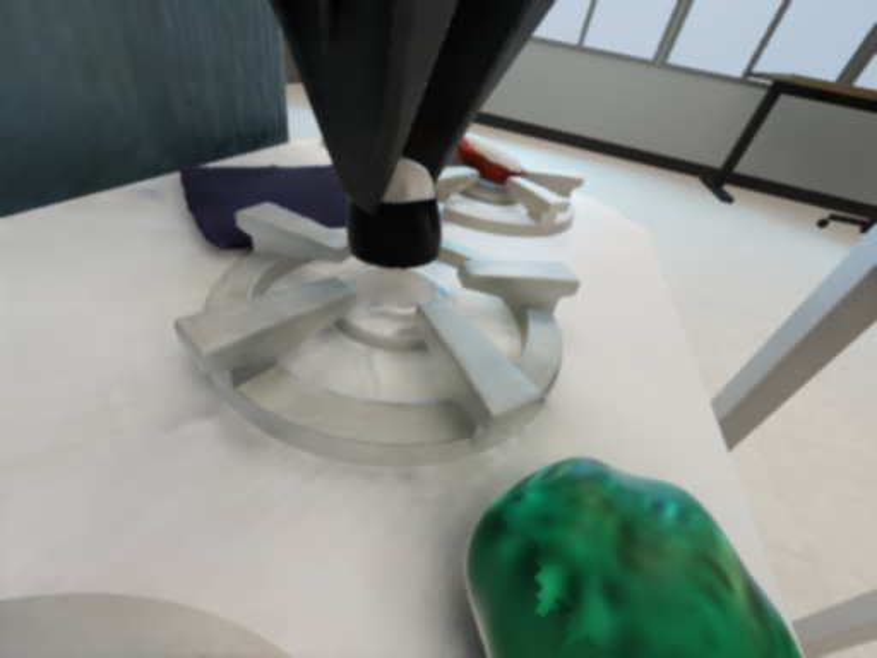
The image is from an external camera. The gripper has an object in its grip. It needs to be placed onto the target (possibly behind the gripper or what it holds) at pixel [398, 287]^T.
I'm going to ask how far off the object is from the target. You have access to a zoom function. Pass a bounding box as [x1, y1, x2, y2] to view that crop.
[240, 110, 520, 390]
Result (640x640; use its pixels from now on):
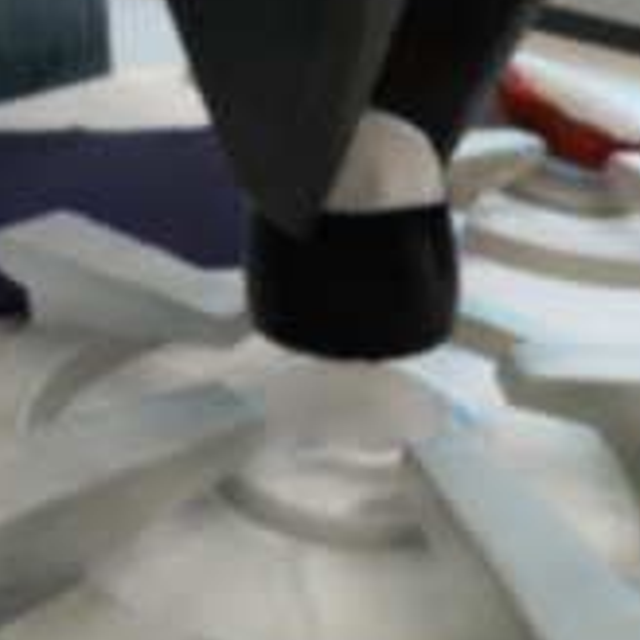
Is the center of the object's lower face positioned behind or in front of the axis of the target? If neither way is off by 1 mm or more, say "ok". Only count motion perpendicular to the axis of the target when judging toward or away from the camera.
In front
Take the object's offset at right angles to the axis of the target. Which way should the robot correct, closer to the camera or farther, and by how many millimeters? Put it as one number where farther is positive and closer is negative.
+4.8 mm
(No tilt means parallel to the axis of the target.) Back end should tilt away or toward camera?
toward
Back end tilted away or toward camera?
away
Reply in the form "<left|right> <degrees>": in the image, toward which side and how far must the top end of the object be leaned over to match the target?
right 6.0
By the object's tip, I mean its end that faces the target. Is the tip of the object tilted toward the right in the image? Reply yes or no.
yes
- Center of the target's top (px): [360, 405]
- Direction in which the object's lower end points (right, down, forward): [-0.05, 0.86, 0.50]
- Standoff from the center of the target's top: 17.0 mm
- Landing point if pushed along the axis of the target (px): [338, 419]
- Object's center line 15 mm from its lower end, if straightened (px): [357, 226]
